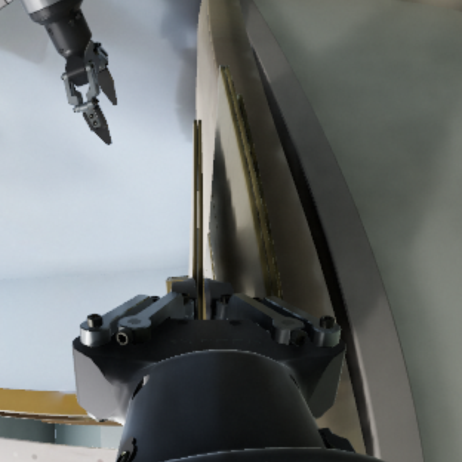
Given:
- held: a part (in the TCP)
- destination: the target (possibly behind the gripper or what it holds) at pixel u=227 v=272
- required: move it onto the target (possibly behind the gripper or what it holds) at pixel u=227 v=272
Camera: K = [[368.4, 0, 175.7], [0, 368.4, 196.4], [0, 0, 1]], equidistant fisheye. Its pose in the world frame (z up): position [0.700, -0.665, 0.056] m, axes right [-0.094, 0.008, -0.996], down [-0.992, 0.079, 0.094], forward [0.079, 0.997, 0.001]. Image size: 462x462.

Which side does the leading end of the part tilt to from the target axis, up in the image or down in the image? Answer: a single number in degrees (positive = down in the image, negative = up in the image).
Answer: 7
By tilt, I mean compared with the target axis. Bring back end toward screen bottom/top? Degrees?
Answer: Toward screen bottom, 7°
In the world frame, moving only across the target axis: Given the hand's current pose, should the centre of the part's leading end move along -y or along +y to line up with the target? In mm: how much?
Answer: Unclear from this view: somewhere between 25 mm -y and 4 mm +y. A closer look or another angle would help.
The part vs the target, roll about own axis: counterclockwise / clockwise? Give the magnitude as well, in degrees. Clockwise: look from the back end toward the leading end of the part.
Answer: 3 degrees counterclockwise
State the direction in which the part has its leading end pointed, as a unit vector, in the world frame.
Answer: [-0.11, -0.02, -0.99]
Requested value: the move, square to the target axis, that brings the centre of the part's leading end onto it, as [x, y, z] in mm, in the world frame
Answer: [0.0, -18.5, 0.0]
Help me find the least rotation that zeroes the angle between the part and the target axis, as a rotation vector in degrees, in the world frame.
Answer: [1, -7, 0]
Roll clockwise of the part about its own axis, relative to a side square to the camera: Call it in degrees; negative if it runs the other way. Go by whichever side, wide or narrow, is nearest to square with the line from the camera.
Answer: -20
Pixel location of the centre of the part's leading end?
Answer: (197, 272)
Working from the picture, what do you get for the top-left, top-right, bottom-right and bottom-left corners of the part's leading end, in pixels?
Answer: (202, 119), (204, 353), (192, 378), (194, 236)
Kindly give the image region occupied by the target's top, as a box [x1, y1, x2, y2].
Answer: [208, 64, 281, 403]
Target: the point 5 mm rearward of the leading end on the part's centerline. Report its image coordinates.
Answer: (192, 272)
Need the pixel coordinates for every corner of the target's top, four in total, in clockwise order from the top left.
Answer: (218, 64), (281, 403), (228, 391), (208, 226)
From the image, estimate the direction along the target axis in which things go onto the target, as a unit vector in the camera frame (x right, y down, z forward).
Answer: [1.00, -0.09, 0.00]
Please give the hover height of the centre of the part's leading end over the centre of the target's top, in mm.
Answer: 25
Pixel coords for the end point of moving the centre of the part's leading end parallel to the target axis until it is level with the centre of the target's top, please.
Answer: (225, 269)
